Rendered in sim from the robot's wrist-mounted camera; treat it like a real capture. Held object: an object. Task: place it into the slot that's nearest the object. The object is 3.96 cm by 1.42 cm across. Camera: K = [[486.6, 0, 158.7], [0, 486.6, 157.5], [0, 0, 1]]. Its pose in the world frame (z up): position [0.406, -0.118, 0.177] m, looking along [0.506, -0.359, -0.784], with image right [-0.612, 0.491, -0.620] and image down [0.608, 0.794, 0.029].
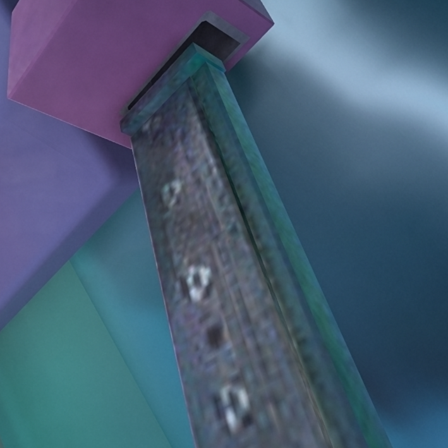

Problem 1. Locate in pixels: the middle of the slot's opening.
[181, 77]

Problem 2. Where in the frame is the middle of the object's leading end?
[167, 91]

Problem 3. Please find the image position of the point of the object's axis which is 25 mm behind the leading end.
[183, 143]

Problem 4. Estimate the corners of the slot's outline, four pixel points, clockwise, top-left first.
[203, 19], [240, 43], [162, 125], [126, 108]

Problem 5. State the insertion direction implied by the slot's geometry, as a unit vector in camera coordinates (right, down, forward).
[-0.17, -0.73, 0.67]

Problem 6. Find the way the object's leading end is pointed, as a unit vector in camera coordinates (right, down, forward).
[-0.19, -0.73, 0.66]

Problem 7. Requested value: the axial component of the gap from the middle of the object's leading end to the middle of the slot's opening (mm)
1.7

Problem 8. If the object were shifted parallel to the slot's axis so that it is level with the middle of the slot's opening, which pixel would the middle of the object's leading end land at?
[166, 88]

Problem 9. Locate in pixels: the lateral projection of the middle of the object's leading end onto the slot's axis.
[182, 80]

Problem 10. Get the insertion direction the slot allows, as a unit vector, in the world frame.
[0.00, -0.90, -0.44]

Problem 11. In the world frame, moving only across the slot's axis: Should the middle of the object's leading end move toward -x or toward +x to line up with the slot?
-x

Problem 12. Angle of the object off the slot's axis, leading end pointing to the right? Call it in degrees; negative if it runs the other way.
-1

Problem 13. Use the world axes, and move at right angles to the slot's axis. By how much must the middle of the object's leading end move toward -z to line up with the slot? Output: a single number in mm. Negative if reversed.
1.0

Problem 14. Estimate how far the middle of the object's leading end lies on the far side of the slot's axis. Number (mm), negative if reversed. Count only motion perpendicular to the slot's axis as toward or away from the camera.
3.0

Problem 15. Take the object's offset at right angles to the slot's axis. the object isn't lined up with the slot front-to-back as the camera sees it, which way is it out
back, away from the camera

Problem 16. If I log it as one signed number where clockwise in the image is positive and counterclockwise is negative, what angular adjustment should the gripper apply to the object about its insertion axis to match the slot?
-2°

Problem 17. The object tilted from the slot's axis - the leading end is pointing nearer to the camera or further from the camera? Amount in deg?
1 degree nearer

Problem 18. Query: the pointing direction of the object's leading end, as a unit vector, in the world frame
[0.01, -0.91, -0.42]

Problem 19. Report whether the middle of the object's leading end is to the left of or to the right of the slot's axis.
left

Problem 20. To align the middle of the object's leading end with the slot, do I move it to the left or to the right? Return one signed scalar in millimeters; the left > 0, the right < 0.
-5.9
